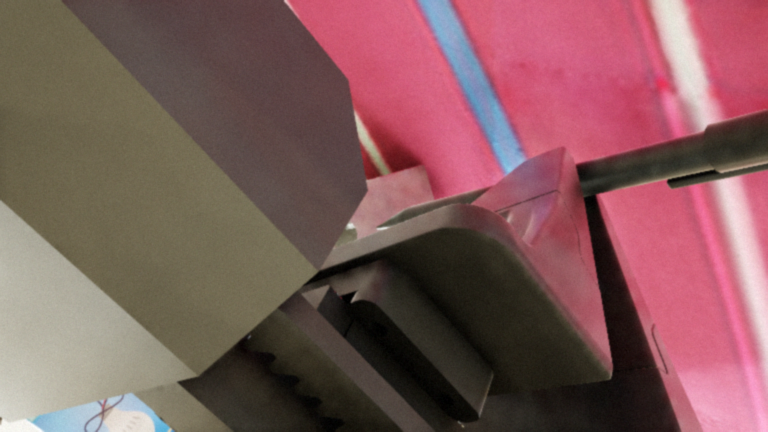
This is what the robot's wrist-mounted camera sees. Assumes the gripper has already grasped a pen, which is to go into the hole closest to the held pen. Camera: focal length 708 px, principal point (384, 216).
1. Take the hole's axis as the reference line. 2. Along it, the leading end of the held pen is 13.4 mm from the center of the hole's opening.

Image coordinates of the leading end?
(377, 228)
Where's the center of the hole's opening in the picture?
(344, 234)
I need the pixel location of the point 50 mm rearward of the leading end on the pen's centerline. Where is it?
(507, 197)
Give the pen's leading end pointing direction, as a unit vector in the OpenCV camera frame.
[-0.62, 0.16, 0.77]
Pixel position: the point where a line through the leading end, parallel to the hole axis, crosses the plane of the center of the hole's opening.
(353, 232)
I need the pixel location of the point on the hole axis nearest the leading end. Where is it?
(367, 230)
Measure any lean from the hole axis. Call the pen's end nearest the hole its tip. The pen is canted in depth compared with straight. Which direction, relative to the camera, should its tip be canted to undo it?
Away from the camera
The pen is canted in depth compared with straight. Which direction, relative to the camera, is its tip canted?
Toward the camera
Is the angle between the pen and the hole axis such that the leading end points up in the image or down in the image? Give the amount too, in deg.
down, 1°
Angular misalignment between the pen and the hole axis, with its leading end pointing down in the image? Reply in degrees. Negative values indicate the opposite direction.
1
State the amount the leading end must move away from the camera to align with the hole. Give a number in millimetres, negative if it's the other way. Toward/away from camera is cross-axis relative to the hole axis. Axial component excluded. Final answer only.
-3.4
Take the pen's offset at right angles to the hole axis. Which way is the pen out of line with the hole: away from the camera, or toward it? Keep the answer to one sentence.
It is out of line away from the camera.
